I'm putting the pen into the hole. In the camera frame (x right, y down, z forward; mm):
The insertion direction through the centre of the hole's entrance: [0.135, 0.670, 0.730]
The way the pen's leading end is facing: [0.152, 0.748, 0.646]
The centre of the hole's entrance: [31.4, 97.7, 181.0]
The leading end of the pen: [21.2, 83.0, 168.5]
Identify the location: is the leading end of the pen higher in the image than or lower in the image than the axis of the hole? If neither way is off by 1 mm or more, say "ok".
higher
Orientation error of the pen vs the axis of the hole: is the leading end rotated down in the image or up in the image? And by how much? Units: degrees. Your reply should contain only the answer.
down, 7 deg
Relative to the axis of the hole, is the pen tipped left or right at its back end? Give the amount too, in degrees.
left, 1 deg
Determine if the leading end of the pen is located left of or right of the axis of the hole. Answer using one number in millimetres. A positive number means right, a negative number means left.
-7.5
